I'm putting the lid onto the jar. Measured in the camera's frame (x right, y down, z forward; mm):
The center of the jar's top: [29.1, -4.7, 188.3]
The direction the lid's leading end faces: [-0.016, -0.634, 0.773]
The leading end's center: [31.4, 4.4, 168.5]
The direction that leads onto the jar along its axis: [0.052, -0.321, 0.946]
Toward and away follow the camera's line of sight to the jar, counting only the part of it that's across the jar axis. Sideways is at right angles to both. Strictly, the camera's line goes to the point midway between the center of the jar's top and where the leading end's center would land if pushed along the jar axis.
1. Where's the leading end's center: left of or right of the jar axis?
right
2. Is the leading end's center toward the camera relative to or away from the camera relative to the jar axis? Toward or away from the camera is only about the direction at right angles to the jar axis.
away
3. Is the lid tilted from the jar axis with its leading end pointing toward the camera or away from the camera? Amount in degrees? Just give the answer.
21 deg toward
